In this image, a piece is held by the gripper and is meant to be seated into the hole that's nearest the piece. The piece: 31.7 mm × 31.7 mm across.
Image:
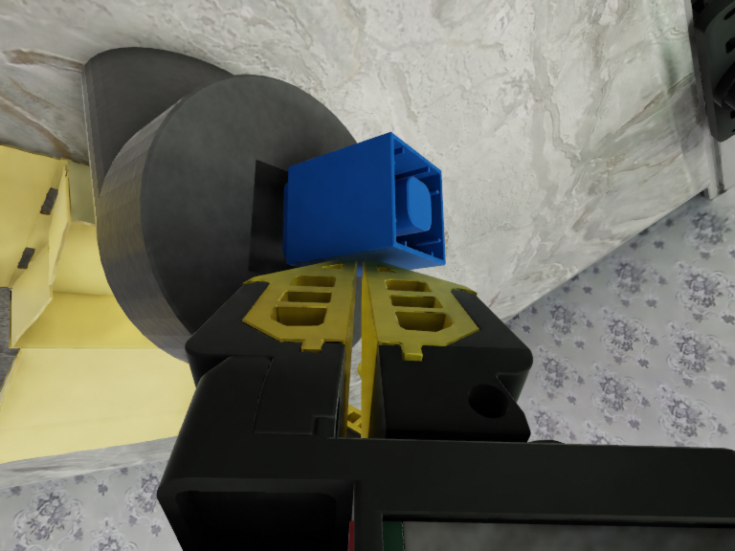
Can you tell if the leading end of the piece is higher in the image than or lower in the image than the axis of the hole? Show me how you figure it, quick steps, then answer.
Leading end at (310, 228), hole at (297, 226)
Gap along the axis ≈ 3.7 mm
Pushed straight in, it lands at (303, 230)
Its miss has a component of 4.9 px down in the image
Scale that way ≈ 2.89 px/mm
Offset = 4.9 / 2.89 = 1.7 mm
Final answer: lower

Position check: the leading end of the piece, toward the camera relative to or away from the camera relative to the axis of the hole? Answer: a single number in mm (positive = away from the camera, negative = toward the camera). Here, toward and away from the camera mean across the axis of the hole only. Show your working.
Leading end at (310, 228), hole at (297, 226)
Gap along the axis ≈ 3.7 mm
Pushed straight in, it lands at (303, 230)
Its miss has a component of 4.9 px away from the camera
Scale that way ≈ 2.17 px/mm
Offset = 4.9 / 2.17 = 2.3 mm
Final answer: 2.3

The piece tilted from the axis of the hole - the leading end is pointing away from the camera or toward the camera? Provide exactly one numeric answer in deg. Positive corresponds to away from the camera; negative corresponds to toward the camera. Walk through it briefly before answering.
If it were straight, the piece would be seen about 42° from end-on
It's seen about 50° from end-on
Its tail end leans 50 - 42 = 8° away from the camera, so its leading end points toward the camera
Final answer: -8

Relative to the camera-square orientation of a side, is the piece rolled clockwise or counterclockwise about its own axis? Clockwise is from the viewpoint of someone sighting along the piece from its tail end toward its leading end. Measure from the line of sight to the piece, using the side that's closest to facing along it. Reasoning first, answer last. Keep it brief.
Across its leading end, its midline runs from (309, 266) to (310, 192)
Square to the camera, that would run from (319, 265) to (301, 190)
So it's rolled about 21° clockwise
Final answer: clockwise

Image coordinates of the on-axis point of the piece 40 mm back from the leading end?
(412, 205)

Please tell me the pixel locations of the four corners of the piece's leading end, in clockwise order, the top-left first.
(283, 180), (334, 202), (334, 271), (281, 259)

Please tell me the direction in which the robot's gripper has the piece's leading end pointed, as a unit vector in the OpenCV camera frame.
[-0.82, 0.11, 0.56]

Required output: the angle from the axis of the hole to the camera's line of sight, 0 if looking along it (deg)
41 deg

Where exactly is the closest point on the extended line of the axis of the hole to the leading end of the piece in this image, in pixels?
(304, 224)

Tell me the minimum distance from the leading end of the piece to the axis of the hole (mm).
2.8 mm
